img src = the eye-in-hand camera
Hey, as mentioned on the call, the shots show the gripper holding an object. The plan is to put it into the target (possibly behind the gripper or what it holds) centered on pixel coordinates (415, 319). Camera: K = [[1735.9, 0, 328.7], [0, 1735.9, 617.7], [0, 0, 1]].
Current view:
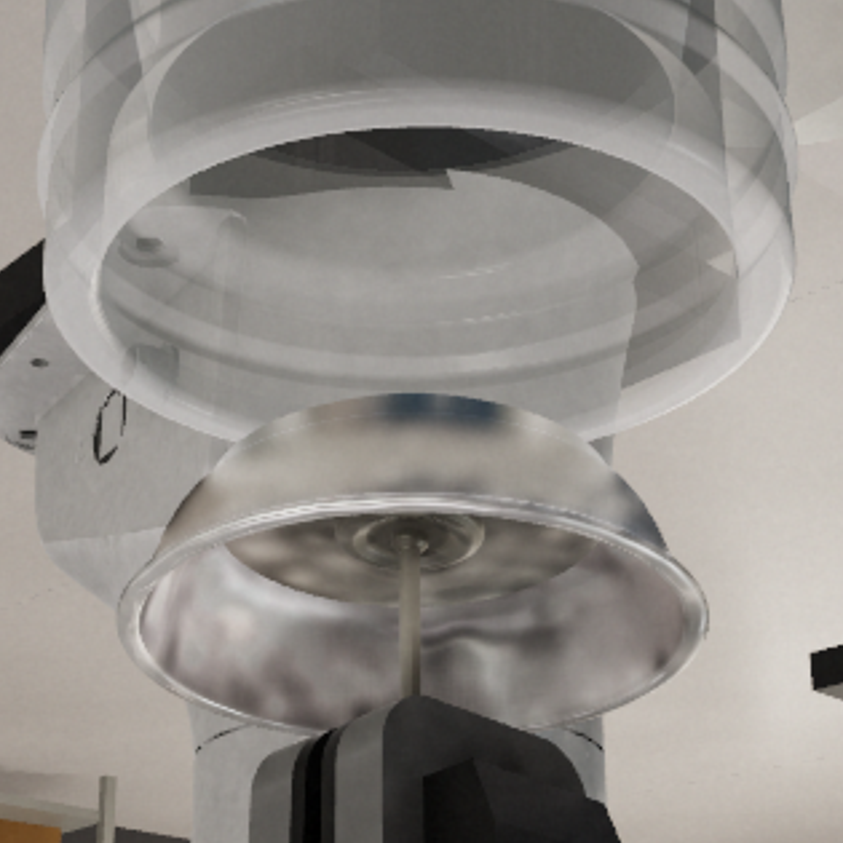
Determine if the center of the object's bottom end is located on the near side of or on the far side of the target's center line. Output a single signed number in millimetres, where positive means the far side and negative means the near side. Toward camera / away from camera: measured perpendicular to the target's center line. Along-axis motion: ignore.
+5.2
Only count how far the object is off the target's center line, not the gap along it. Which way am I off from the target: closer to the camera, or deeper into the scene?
Deeper into the scene.
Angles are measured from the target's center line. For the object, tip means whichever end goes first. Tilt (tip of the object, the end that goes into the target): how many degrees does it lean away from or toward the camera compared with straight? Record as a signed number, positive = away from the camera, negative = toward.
6°
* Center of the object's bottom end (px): (409, 481)
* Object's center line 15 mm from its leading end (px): (410, 644)
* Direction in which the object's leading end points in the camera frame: [0.02, -0.91, 0.42]
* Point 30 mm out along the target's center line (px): (418, 660)
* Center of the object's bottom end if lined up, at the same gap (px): (416, 456)
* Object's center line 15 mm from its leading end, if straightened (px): (410, 651)
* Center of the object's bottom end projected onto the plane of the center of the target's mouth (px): (408, 348)
